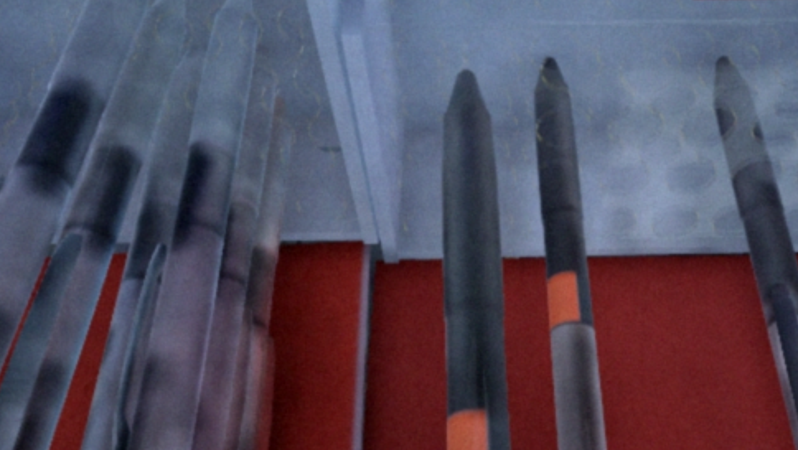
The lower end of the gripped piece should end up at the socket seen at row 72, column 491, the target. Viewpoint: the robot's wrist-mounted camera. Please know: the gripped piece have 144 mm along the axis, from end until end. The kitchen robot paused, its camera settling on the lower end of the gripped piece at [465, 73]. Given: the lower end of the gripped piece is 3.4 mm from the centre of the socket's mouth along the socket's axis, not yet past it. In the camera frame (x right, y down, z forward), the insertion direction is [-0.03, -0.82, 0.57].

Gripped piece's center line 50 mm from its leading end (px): [472, 277]
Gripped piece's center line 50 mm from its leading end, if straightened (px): [468, 263]
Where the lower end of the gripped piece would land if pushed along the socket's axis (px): [465, 62]

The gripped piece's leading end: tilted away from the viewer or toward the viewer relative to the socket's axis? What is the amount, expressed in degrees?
Toward, 5.4 degrees

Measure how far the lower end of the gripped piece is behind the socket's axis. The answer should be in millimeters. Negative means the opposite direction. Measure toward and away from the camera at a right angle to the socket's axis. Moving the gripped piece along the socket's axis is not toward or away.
-2.8

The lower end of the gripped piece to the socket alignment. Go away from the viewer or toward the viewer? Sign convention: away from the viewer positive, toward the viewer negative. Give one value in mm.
2.8

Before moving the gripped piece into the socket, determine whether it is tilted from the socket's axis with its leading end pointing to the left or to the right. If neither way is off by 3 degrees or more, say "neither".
neither

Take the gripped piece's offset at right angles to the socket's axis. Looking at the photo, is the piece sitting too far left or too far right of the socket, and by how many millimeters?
Too far left, 5.6 mm

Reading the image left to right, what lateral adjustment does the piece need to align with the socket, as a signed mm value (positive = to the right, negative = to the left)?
+5.6 mm
